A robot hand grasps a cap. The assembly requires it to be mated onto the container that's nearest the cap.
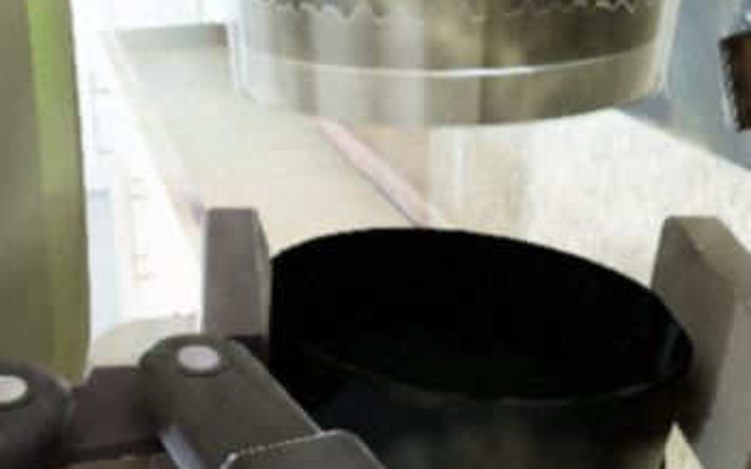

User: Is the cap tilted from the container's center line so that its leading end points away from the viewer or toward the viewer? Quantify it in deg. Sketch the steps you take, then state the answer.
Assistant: Leading end at [466, 302]
10 mm back along its center line: [455, 373]
If it were straight, that would be at [464, 374]
The difference has a component of 0.6 px away from the viewer
At about 3.26 px/mm, that's 0.6 / 3.26 = 0.2 mm
Its rear end leans asin(0.2 / 10) = 1° that way, so its leading end points toward the viewer
Answer: 1 degree toward
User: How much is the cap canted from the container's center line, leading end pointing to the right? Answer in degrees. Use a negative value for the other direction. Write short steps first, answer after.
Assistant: Leading end at [466, 302]
10 mm back along its center line: [455, 373]
If it were straight, that would be at [464, 374]
The difference has a component of 9.2 px to the left
At about 7.92 px/mm, that's 9.2 / 7.92 = 1.2 mm
Its rear end leans asin(1.2 / 10) = 7° that way, so its leading end points to the right
Answer: +7
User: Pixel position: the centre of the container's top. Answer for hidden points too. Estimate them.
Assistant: [442, 79]
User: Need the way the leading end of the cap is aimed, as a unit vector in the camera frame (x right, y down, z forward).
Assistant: [0.05, -0.91, -0.42]
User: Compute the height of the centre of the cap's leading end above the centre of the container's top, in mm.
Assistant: 28.7
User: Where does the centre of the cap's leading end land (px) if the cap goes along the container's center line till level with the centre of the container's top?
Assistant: [472, 74]
